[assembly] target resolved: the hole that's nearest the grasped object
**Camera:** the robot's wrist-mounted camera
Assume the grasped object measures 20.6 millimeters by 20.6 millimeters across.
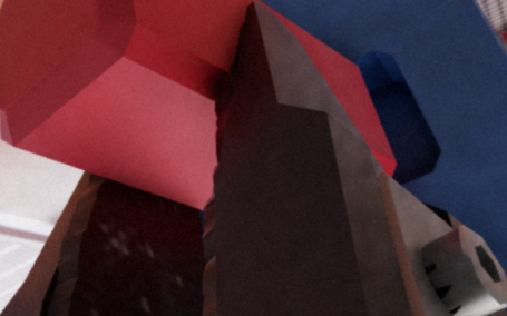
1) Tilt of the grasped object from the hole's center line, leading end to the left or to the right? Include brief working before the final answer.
Leading end at (316, 149)
30 mm back along its center line: (162, 73)
If it were straight, that would be at (226, 75)
The difference has a component of 70.8 px to the left
At about 8.27 px/mm, that's 70.8 / 8.27 = 8.6 mm
Its rear end leans asin(8.6 / 30) = 17° that way, so its leading end points to the right
Final answer: right

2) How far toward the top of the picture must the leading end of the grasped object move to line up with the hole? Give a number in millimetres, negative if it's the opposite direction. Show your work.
Leading end at (316, 149), hole at (350, 131)
Gap along the axis ≈ 8.4 mm
Pushed straight in, it lands at (333, 163)
Its miss has a component of 29.4 px toward the bottom of the picture
Scale that way ≈ 6.36 px/mm
Offset = 29.4 / 6.36 = 4.6 mm
Final answer: 4.6

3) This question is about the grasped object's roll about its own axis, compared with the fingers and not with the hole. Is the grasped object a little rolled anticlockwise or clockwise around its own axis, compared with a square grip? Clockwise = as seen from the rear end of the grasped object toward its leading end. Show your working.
Across its leading end, its midline runs from (261, 182) to (376, 112)
Square in the fingers, that would run from (261, 184) to (375, 110)
So it's rolled about 2° clockwise
Final answer: clockwise

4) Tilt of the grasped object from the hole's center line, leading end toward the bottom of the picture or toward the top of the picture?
down
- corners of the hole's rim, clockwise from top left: (266, 103), (387, 43), (448, 164), (312, 224)
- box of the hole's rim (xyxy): [266, 43, 448, 224]
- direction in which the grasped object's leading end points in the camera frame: [0.68, 0.34, 0.64]
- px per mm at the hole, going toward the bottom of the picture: 6.3
